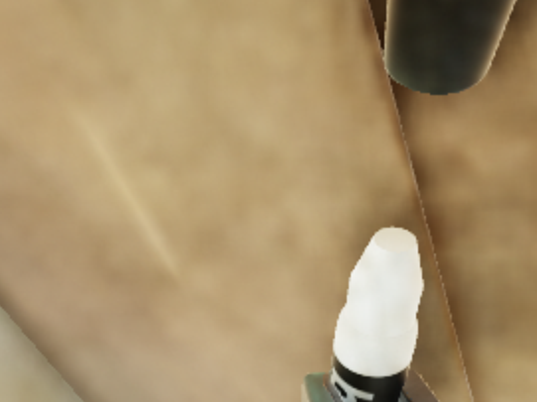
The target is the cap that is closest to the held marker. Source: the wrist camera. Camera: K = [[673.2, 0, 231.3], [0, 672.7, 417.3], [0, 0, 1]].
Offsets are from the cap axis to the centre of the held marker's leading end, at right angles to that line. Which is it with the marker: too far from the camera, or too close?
Too close to the camera, 2.9 mm.
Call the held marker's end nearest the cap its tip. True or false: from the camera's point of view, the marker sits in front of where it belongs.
True
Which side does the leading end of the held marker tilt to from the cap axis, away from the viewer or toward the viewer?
away
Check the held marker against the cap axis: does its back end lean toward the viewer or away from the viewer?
toward
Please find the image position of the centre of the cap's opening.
(435, 62)
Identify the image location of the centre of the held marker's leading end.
(395, 239)
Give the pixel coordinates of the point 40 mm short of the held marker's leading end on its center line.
(365, 383)
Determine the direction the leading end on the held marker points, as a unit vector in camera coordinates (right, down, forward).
[-0.01, -0.64, -0.77]
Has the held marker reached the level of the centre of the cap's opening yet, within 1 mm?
no
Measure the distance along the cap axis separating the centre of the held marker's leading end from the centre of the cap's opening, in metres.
0.0332 m
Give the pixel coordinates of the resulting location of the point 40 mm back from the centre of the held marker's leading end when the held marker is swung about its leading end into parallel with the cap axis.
(367, 362)
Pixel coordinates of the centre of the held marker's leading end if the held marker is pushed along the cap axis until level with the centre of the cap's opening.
(432, 73)
